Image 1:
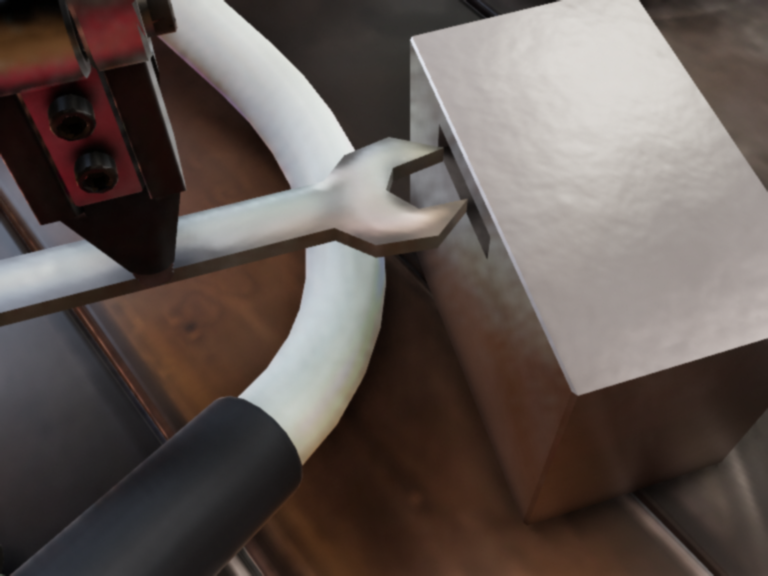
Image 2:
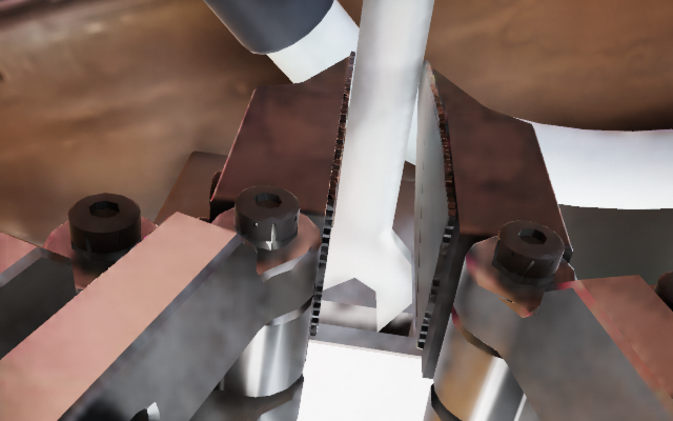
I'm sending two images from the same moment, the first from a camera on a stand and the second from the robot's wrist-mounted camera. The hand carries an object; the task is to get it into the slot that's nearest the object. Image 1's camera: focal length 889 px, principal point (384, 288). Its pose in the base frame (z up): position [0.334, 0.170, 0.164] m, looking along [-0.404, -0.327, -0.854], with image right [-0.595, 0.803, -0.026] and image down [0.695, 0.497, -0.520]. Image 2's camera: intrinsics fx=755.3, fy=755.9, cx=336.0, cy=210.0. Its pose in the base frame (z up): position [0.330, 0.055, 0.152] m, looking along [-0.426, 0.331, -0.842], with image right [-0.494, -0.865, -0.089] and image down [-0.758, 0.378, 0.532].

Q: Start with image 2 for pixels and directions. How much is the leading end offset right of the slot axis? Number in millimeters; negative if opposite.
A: -0.1
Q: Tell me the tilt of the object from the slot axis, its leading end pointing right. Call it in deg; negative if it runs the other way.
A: -1
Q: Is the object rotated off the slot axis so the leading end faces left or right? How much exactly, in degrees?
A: Left, 1 degree
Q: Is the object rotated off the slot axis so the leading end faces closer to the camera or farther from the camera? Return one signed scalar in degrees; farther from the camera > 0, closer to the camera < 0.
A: 1
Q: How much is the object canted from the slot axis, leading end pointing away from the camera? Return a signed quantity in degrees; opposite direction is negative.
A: 1
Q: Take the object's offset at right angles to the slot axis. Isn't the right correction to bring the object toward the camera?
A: No
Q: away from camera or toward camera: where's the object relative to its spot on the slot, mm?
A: toward camera, 4.0 mm
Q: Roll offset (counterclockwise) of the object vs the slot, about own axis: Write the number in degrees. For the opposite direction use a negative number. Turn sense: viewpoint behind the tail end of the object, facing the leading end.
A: 1
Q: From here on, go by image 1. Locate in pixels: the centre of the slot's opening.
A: (462, 190)
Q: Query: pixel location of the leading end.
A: (456, 180)
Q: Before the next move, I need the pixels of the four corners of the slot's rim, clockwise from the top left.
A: (439, 123), (490, 237), (487, 260), (438, 148)
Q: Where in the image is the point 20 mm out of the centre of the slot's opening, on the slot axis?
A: (364, 216)
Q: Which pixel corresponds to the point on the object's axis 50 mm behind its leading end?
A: (196, 242)
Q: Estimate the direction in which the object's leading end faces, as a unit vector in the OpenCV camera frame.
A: [0.96, -0.25, 0.15]
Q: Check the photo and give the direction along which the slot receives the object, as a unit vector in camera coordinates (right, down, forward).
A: [0.96, -0.27, 0.13]
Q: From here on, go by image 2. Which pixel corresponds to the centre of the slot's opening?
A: (347, 315)
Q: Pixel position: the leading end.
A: (346, 322)
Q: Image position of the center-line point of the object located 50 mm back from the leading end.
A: (382, 111)
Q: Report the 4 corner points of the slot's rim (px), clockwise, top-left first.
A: (285, 294), (413, 314), (413, 337), (279, 317)
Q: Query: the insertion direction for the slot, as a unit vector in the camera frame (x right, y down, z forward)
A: [-0.11, 0.83, 0.54]
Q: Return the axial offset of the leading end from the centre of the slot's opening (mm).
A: 1.6 mm
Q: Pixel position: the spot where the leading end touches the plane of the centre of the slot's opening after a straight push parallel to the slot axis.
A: (345, 327)
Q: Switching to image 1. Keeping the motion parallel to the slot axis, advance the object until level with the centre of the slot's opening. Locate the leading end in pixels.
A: (464, 178)
